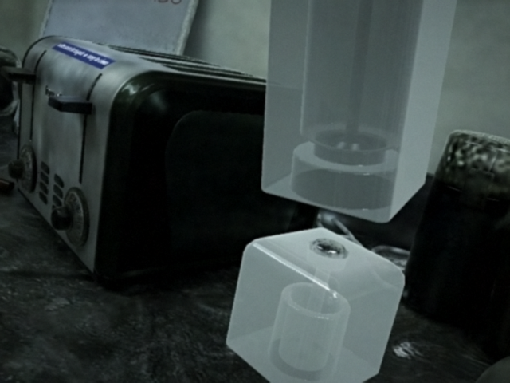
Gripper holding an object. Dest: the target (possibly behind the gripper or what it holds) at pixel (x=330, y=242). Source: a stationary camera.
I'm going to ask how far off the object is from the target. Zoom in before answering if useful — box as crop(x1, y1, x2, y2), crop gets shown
crop(180, 110, 430, 360)
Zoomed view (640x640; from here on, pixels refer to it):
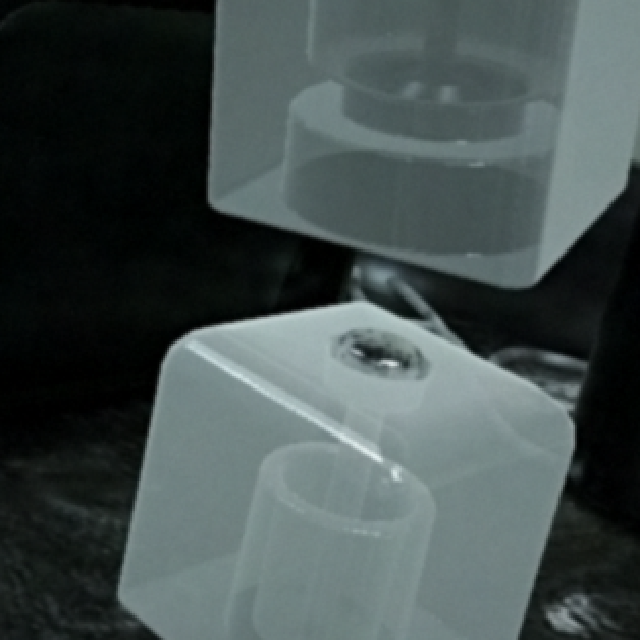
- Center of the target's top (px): (384, 338)
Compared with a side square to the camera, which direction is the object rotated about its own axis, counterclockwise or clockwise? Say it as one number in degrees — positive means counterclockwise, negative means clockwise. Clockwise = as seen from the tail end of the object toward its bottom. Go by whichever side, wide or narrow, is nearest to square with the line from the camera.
-20
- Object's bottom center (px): (422, 198)
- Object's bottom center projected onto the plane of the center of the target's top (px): (387, 340)
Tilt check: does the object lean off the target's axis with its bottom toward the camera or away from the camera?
Away
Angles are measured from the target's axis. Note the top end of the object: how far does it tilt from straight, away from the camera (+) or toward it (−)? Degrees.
-7°
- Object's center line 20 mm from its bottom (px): (437, 63)
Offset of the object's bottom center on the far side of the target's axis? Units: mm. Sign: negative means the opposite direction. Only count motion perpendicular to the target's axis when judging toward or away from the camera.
0
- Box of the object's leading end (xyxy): [198, 125, 630, 298]
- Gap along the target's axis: 22 mm
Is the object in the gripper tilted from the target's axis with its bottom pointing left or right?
Right
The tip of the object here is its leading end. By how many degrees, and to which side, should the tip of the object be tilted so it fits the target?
7° to the left
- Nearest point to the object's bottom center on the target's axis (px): (419, 196)
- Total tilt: 10°
